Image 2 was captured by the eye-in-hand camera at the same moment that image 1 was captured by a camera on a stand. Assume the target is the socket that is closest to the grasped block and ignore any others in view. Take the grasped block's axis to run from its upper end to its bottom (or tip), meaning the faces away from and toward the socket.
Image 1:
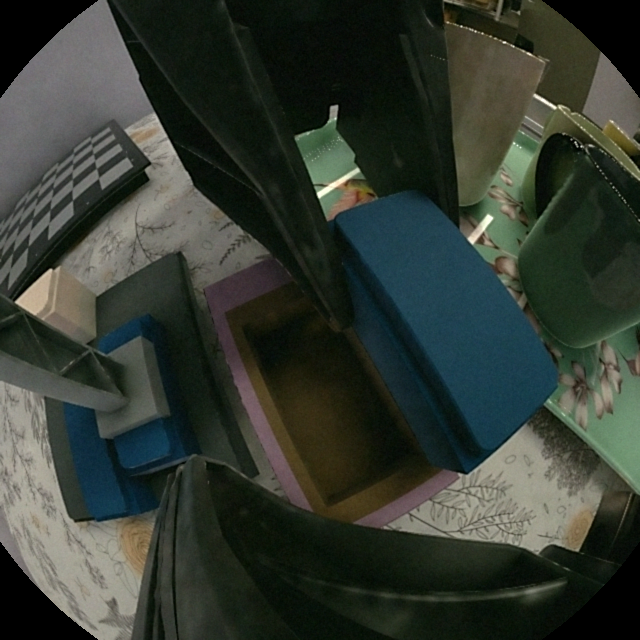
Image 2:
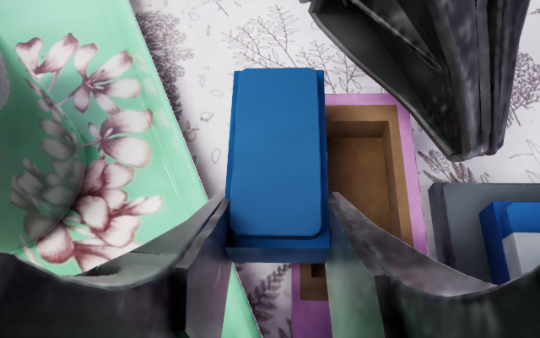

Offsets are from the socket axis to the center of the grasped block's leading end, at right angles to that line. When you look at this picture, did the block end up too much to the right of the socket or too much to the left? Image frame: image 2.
left
